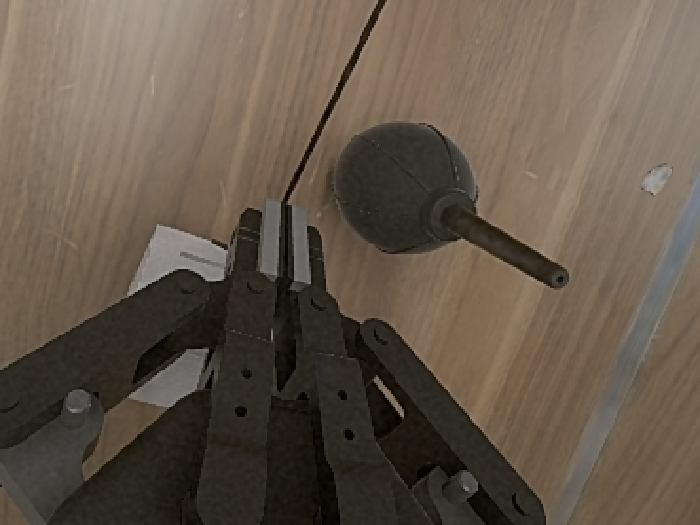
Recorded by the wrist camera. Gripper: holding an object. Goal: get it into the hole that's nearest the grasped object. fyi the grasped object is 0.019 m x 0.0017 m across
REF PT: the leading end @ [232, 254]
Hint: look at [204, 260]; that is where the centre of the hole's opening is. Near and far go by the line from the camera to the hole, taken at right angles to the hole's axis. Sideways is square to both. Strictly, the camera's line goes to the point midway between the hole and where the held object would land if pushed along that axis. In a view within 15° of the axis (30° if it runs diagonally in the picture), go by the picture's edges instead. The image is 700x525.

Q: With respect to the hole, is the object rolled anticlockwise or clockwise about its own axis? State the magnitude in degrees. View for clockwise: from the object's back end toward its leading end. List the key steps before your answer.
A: Across its leading end, its midline runs from [210, 243] to [255, 264]
Matched to the hole, that would run from [209, 247] to [256, 260]
So it's rolled about 15° clockwise
So: Clockwise, 15°

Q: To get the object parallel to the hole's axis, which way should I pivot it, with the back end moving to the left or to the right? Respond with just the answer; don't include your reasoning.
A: Right

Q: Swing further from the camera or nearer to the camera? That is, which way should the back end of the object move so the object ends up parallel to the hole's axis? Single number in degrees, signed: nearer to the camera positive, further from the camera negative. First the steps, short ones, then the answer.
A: Leading end at [232, 254]
50 mm back along its center line: [278, 150]
If it were straight, that would be at [288, 163]
The difference has a component of 7.2 px further from the camera
At about 1.92 px/mm, that's 7.2 / 1.92 = 3.8 mm
Its back end leans asin(3.8 / 50) = 4° that way, so its leading end points nearer to the camera
So: +4

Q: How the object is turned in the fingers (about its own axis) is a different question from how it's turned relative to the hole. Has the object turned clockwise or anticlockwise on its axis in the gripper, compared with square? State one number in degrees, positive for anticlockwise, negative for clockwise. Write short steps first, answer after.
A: Across its leading end, its midline runs from [210, 243] to [255, 264]
Square in the fingers, that would run from [209, 247] to [256, 260]
So it's rolled about 15° clockwise
So: -15

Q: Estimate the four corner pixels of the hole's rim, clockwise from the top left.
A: [181, 250], [228, 266], [227, 270], [180, 255]

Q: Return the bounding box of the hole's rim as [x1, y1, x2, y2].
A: [180, 250, 228, 270]

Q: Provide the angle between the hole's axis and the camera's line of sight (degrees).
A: 39°

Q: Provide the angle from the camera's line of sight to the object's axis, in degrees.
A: 46°

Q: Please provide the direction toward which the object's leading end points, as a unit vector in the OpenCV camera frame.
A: [-0.33, 0.71, 0.62]

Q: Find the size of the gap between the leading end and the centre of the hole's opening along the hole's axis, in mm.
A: 12.3 mm

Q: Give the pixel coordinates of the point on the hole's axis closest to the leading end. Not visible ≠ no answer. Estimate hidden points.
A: [214, 242]

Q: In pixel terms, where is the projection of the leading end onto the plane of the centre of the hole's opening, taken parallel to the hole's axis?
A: [222, 271]
